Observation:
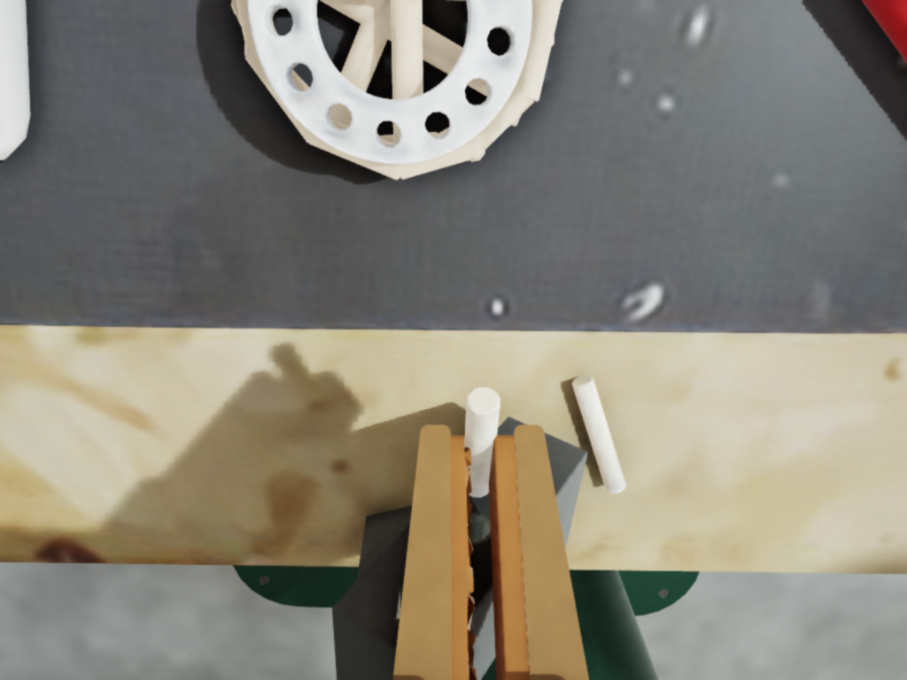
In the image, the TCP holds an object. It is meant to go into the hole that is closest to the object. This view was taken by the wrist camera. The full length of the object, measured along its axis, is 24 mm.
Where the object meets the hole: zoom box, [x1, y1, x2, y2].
[330, 240, 640, 550]
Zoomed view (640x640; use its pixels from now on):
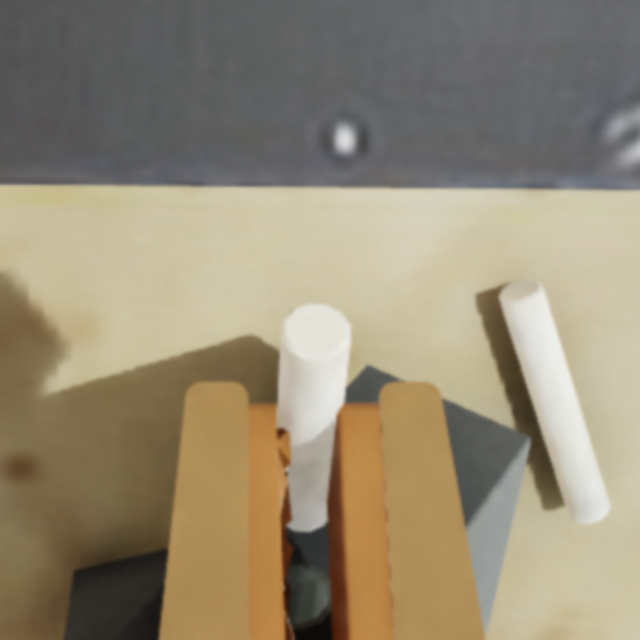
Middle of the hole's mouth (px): [290, 593]
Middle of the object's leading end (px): [302, 506]
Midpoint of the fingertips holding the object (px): [308, 434]
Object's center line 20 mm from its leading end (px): [313, 359]
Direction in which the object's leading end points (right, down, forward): [-0.01, 0.66, 0.75]
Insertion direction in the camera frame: [-0.06, 0.83, 0.55]
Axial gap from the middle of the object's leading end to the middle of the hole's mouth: 7.0 mm
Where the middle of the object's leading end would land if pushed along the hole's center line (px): [296, 567]
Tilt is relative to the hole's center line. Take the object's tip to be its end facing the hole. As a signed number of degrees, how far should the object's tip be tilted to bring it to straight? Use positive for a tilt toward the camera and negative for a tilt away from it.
+15°
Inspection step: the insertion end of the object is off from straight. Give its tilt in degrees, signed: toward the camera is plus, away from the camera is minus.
-15°
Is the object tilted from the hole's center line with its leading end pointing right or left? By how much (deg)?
Right, 1 deg
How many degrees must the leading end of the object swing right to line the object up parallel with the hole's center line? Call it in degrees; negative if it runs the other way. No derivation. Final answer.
-1
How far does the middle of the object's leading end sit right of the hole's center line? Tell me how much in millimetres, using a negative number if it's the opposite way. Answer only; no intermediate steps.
0.2
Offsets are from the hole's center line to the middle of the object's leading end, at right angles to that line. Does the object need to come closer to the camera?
Yes.
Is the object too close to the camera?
No.
